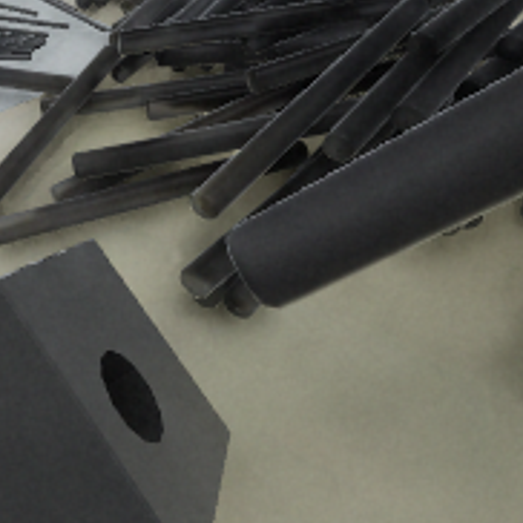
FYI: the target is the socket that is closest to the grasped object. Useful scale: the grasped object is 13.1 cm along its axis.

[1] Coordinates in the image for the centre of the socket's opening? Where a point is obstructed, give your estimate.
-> (132, 395)

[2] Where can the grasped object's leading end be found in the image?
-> (244, 273)

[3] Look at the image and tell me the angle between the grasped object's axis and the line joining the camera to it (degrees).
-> 81

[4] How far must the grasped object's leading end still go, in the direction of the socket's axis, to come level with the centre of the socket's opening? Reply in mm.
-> 21.8 mm

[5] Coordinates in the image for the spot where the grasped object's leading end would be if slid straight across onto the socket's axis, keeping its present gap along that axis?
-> (274, 311)

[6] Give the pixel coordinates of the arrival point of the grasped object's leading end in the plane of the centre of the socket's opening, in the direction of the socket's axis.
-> (105, 361)

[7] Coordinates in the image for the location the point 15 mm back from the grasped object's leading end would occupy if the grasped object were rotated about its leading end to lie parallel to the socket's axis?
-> (360, 200)

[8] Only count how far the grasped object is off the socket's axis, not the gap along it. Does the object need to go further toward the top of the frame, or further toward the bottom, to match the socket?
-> Further toward the bottom

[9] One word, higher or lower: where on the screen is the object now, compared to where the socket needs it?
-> higher

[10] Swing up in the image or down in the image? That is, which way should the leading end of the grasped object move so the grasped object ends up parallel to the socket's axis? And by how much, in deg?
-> 5° down

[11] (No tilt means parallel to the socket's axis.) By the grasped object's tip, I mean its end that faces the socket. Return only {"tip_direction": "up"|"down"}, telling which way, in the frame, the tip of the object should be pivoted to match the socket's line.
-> {"tip_direction": "down"}

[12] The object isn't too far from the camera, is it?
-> No, it isn't.

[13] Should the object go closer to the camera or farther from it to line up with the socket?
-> Farther
